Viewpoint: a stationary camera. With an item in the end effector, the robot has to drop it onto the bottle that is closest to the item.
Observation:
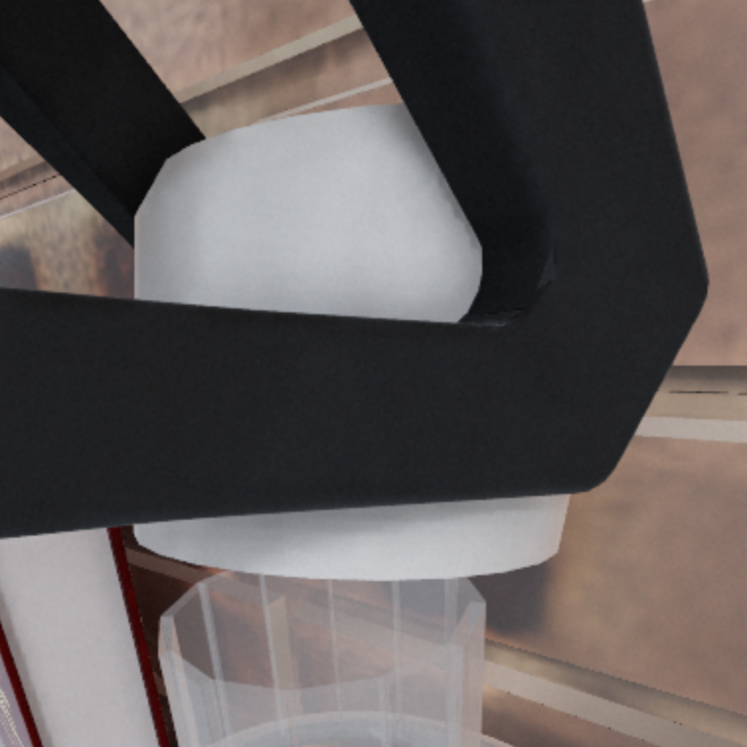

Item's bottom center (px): [334, 533]
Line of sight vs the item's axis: 79 deg
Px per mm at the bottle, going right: 10.1
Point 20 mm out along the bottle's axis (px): [289, 408]
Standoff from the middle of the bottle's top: 8.1 mm
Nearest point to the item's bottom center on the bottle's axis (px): [302, 535]
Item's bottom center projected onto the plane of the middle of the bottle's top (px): [340, 609]
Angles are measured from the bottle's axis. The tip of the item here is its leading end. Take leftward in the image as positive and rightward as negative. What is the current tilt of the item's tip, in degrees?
9°
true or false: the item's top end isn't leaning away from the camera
false
